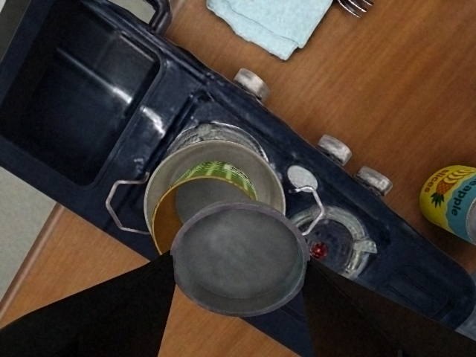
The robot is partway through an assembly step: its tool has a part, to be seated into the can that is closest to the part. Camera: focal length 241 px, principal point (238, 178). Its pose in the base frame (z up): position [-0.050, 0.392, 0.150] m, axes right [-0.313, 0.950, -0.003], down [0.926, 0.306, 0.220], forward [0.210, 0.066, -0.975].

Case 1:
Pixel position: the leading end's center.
(239, 251)
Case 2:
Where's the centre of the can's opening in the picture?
(208, 230)
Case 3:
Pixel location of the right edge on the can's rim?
(262, 237)
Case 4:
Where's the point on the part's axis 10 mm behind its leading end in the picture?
(239, 265)
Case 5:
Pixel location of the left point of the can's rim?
(153, 223)
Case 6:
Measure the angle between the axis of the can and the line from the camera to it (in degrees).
26
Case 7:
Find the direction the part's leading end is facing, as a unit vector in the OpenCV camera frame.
[0.02, -0.36, 0.93]
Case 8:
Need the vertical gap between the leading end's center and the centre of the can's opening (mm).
15.2
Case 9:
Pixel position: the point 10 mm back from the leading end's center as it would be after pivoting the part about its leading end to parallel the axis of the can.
(239, 262)
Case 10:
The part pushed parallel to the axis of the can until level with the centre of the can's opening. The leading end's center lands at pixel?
(239, 237)
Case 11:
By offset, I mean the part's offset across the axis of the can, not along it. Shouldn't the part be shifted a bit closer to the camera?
Yes
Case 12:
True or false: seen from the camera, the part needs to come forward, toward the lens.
True
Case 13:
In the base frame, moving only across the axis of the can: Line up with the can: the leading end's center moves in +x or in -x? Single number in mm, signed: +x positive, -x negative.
1.8
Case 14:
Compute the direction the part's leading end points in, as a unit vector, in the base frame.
[-0.14, -0.03, -0.99]
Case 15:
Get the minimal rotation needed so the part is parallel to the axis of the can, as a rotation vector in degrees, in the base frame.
[2, -8, 0]
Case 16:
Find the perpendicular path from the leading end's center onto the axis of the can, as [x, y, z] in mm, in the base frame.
[1.8, -17.7, 0.0]
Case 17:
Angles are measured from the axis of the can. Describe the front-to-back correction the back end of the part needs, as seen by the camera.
Leaning toward the camera
